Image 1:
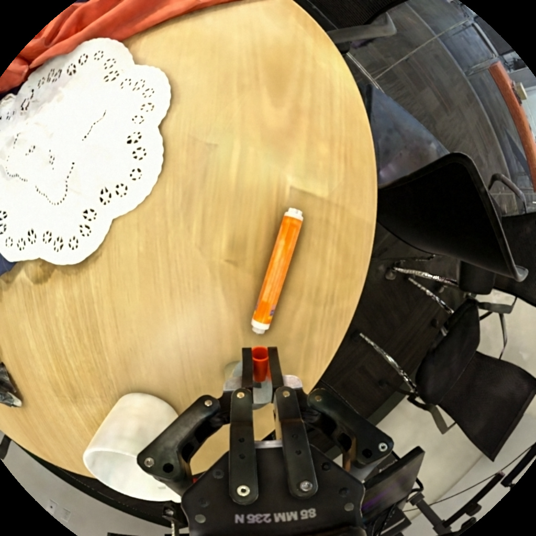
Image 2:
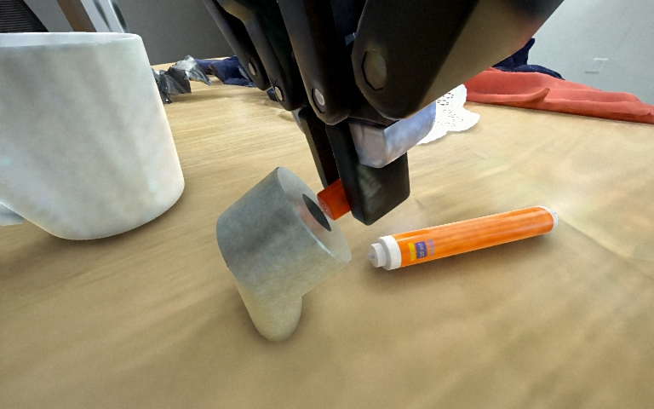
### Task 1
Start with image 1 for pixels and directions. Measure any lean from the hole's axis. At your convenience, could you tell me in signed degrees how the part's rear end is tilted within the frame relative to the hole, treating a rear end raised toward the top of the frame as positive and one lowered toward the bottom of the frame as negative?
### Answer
+18°
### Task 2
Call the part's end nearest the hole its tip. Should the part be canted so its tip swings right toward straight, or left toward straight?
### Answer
Left
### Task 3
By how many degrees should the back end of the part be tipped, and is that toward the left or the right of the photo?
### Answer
16°, toward the right.
